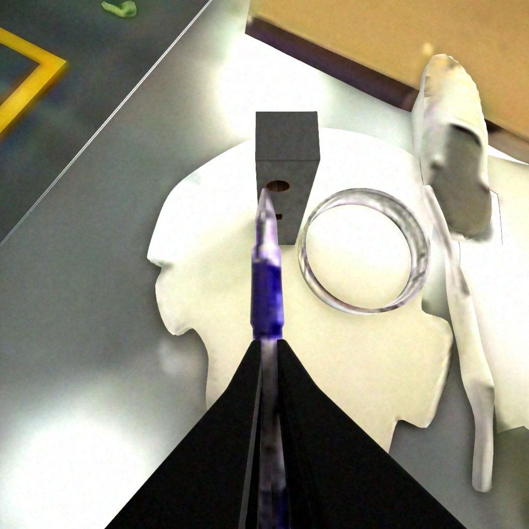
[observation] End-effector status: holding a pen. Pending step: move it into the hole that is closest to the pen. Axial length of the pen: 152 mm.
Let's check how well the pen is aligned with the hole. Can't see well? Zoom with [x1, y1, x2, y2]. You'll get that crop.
[190, 130, 330, 270]
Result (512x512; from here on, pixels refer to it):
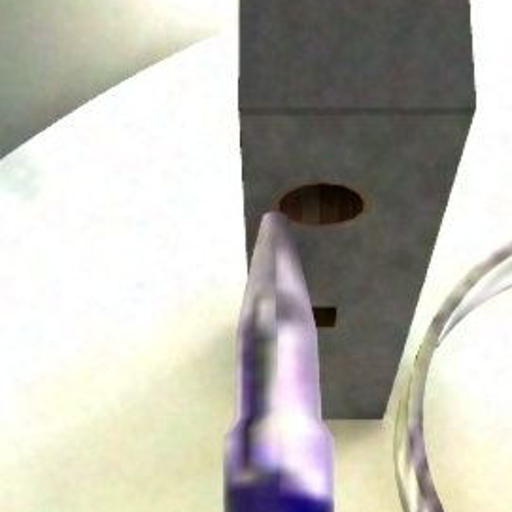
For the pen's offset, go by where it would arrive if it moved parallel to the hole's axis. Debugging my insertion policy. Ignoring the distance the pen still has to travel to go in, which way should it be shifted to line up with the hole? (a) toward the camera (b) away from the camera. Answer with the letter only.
b
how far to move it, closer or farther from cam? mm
farther, 3.9 mm
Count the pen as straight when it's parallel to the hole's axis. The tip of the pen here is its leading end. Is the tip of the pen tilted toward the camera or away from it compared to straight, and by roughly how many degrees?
Toward the camera, 6°
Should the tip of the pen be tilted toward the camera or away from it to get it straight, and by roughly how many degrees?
Away from the camera, 6°
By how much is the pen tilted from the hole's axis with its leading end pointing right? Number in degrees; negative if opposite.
-1
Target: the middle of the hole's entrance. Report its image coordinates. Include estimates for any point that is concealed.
[321, 206]
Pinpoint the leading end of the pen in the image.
[275, 216]
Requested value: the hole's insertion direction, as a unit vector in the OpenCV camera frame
[0.00, -0.96, 0.27]
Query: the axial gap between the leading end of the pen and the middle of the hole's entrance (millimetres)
3.5
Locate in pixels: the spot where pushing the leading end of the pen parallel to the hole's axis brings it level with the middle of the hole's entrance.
[274, 189]
